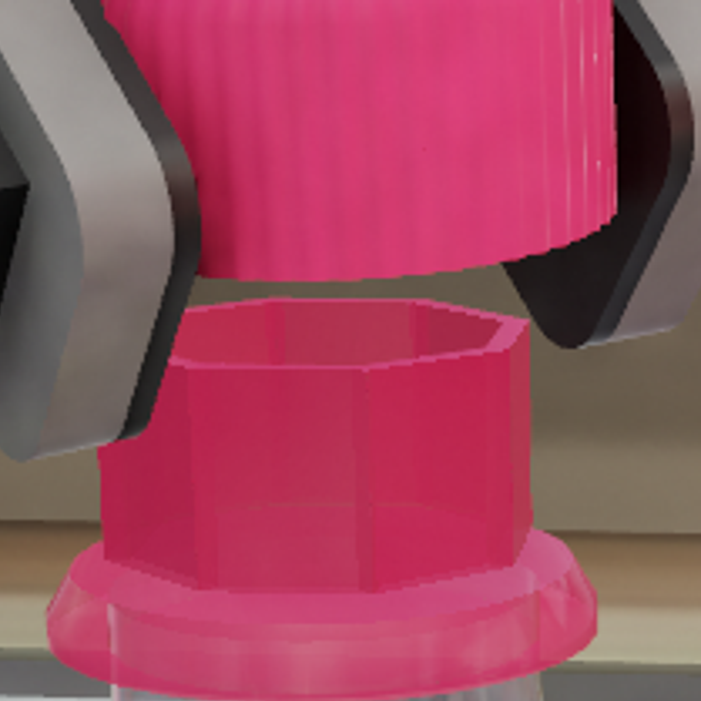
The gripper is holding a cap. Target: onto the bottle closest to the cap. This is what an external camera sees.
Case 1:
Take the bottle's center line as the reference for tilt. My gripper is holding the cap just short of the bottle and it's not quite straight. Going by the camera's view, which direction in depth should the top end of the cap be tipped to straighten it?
Away from the camera
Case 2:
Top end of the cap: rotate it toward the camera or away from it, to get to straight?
Away
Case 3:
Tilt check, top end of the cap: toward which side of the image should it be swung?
Right
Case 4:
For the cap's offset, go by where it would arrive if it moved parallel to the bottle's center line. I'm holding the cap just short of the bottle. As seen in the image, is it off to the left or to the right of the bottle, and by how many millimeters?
To the right, 2.0 mm
